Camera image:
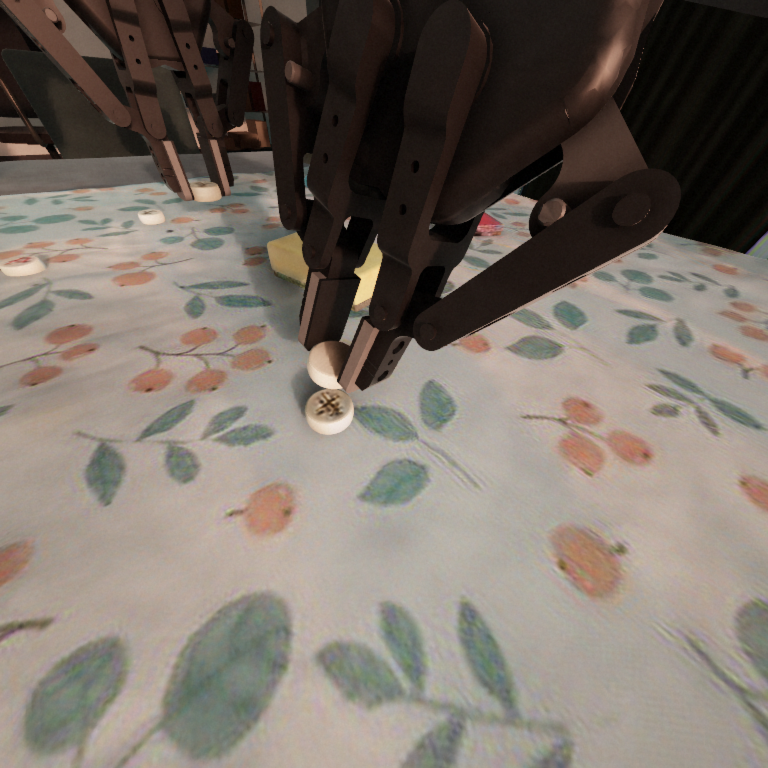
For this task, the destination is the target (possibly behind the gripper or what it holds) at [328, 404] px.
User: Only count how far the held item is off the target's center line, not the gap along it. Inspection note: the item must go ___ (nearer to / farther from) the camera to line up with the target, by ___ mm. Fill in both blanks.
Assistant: Nearer to, 9.9 mm

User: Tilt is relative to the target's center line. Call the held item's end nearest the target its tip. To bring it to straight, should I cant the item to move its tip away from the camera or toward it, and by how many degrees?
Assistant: Tip toward the camera, 7°

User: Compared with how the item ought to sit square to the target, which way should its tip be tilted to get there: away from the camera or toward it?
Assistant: Toward it

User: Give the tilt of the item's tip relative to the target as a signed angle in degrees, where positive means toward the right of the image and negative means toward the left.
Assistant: -9°
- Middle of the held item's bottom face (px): [332, 371]
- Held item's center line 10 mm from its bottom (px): [334, 357]
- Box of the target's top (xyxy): [304, 387, 352, 423]
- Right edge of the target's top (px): [352, 401]
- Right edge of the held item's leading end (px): [356, 370]
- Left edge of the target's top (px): [304, 407]
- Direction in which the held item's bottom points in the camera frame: [-0.23, 0.61, 0.76]
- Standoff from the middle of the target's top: 1.35 cm
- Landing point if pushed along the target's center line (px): [334, 389]
